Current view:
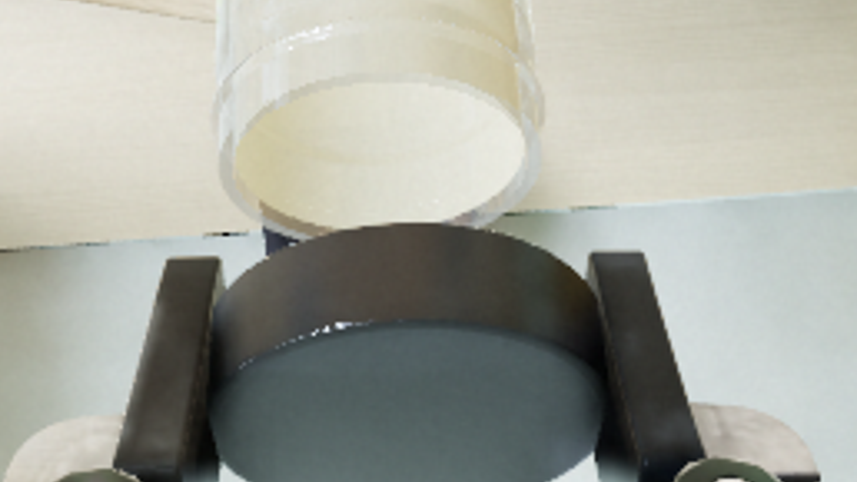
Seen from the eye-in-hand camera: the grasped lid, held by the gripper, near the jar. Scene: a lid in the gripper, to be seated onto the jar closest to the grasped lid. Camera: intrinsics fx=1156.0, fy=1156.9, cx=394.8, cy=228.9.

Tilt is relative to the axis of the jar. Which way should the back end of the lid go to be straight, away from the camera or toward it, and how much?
Away from the camera, 8 degrees.

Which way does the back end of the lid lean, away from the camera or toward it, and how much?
Toward the camera, 8 degrees.

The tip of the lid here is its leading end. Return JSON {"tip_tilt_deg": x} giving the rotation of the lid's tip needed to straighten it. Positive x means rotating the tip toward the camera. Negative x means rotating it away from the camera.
{"tip_tilt_deg": 8}

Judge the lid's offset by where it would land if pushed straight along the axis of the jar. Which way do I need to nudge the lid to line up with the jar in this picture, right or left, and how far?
Left, 2.0 mm

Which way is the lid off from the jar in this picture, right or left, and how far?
Right, 2.0 mm
